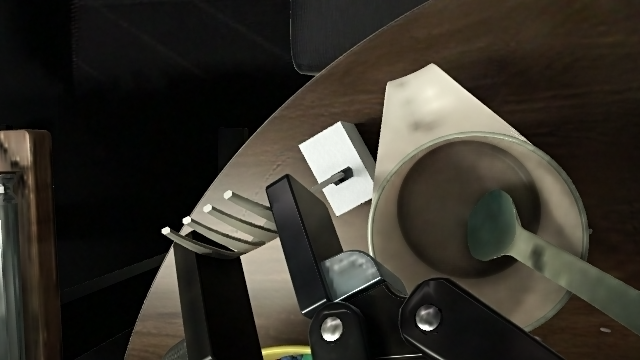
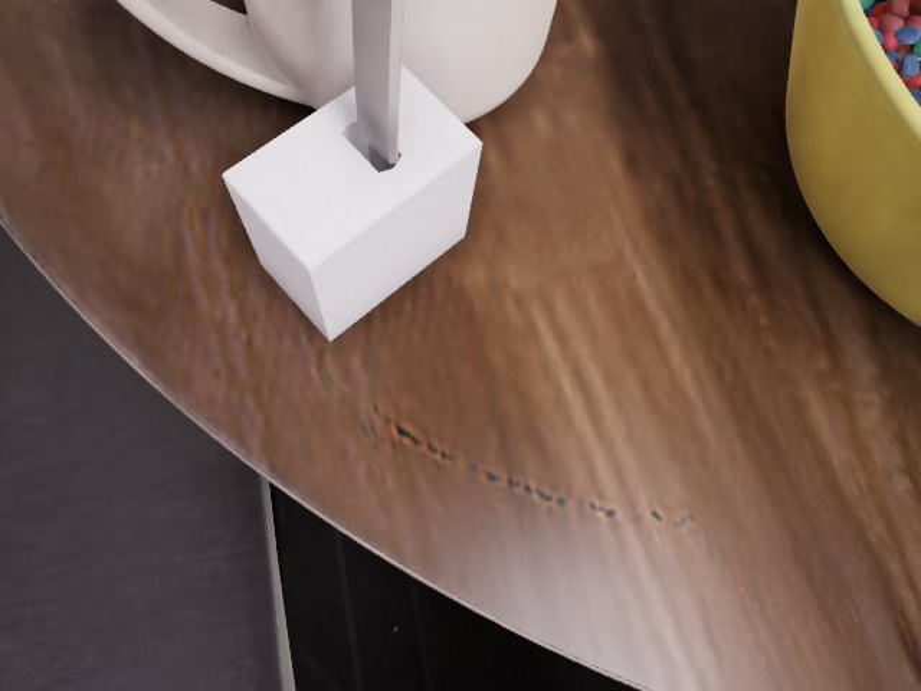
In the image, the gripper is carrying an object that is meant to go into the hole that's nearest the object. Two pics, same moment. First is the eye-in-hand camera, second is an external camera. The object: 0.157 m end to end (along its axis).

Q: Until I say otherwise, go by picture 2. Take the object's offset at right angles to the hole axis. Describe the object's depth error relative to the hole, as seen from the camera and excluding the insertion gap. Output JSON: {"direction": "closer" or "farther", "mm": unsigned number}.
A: {"direction": "closer", "mm": 2.4}
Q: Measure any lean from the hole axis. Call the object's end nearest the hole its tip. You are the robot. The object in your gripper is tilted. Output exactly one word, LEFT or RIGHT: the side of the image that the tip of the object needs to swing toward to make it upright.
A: RIGHT
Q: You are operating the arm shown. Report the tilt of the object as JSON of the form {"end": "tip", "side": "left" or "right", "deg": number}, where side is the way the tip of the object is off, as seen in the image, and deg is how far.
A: {"end": "tip", "side": "left", "deg": 3}
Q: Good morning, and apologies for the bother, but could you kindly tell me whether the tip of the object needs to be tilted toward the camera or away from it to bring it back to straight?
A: Away
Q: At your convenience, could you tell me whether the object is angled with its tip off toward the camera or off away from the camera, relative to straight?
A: Toward
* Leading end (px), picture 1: (336, 178)
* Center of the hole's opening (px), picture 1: (342, 176)
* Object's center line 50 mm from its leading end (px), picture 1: (315, 190)
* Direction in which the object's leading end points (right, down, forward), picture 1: [0.20, -0.11, 0.97]
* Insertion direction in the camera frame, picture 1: [0.24, -0.06, 0.97]
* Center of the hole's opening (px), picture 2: (372, 145)
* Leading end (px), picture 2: (379, 147)
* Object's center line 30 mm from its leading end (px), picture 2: (382, 18)
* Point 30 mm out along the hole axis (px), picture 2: (364, 26)
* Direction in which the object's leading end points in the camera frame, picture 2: [-0.12, 0.36, 0.92]
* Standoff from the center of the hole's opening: 2.7 mm
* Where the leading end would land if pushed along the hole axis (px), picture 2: (379, 155)
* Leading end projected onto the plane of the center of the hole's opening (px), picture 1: (337, 177)
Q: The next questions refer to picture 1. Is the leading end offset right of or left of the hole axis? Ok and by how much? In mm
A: Left, 2.6 mm
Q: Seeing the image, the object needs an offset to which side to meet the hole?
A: The right
